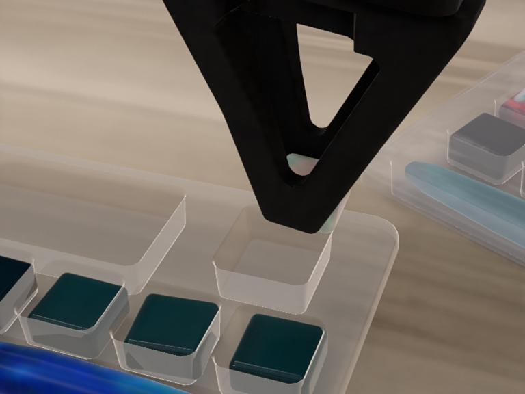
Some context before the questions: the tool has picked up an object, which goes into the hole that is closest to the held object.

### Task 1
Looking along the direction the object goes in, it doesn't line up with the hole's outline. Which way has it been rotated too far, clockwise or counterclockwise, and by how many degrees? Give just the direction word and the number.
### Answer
counterclockwise 2
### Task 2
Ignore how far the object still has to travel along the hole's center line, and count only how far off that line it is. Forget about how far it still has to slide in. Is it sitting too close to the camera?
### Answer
Yes
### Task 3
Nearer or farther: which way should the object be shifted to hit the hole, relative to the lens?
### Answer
Farther
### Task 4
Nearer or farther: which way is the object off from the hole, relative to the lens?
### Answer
Nearer
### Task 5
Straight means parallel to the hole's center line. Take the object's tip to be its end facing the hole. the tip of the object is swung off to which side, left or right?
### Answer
left
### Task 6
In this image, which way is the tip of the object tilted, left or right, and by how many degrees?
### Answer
Left, 7 degrees
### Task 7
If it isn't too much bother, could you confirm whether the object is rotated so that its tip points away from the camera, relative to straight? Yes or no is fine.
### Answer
No
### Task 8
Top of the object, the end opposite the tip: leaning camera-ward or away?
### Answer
Away
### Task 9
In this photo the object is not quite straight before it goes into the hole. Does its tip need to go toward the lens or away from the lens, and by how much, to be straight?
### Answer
Away from the lens, 2°
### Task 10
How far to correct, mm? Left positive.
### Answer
8.8 mm
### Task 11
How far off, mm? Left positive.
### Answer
-8.8 mm
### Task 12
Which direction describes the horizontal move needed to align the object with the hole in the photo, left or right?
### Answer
Left
